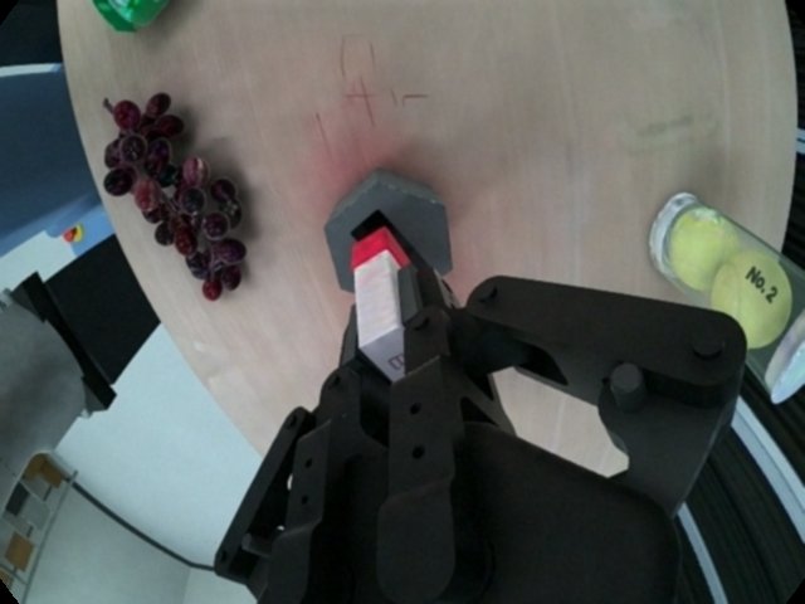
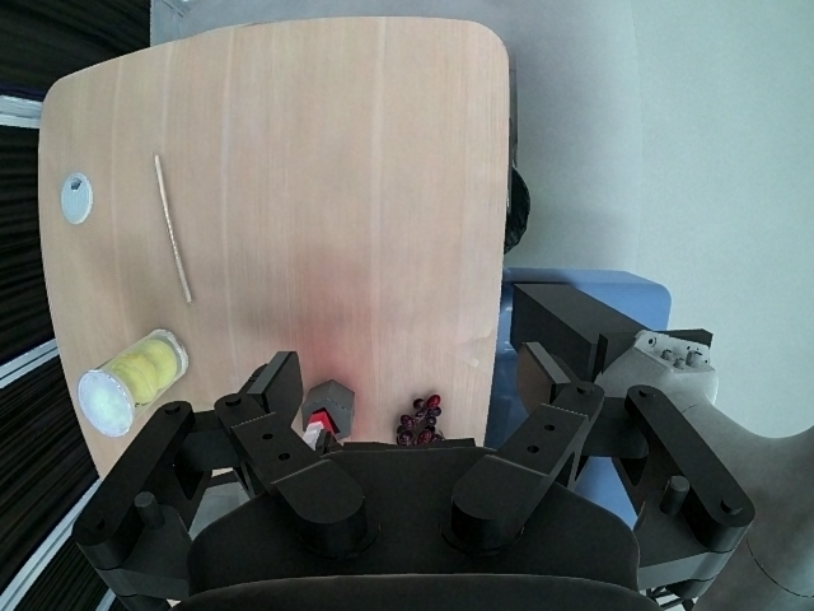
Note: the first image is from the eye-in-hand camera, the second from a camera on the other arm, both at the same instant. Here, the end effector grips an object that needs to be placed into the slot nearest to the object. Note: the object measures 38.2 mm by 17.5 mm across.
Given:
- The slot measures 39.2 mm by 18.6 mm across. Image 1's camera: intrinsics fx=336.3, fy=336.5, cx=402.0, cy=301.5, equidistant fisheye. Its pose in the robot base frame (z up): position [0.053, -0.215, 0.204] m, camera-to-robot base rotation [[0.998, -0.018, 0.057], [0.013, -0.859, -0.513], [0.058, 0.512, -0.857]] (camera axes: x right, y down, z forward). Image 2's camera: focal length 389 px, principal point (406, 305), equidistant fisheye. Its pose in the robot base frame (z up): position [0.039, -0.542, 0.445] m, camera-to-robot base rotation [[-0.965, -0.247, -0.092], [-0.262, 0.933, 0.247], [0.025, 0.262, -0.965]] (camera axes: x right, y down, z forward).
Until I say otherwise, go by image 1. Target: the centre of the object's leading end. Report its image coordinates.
(391, 267)

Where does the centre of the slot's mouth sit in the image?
(390, 249)

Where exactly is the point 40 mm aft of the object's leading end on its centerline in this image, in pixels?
(400, 320)

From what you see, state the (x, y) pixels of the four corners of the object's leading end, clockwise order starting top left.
(351, 246), (385, 224), (428, 287), (397, 304)

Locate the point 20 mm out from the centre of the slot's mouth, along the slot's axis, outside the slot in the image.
(391, 266)

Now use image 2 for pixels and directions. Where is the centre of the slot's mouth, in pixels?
(326, 422)

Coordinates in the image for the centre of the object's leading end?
(324, 426)

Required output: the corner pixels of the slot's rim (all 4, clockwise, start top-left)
(311, 412), (324, 406), (340, 432), (327, 437)

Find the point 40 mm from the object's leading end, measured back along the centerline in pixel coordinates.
(317, 444)

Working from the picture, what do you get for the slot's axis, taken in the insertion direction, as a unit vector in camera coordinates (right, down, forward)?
[-0.02, -0.26, 0.96]

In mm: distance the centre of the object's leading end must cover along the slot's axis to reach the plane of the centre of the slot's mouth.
15 mm

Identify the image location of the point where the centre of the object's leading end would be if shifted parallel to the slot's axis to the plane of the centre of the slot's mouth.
(326, 420)

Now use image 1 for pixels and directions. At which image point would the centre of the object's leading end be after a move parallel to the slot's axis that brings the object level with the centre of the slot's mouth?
(390, 254)

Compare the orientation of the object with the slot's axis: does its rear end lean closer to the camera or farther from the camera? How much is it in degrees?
Farther, 3°

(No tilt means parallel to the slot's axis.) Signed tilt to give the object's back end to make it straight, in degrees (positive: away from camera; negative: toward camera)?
-3°

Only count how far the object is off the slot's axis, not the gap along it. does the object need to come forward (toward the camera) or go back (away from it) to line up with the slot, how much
forward, 3 mm

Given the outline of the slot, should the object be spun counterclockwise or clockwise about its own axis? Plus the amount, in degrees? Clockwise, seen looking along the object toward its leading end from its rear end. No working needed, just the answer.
Counterclockwise, 8°

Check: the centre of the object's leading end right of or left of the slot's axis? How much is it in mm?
0 mm

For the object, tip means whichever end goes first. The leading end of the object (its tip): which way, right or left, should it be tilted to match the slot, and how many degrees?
Right, 2°
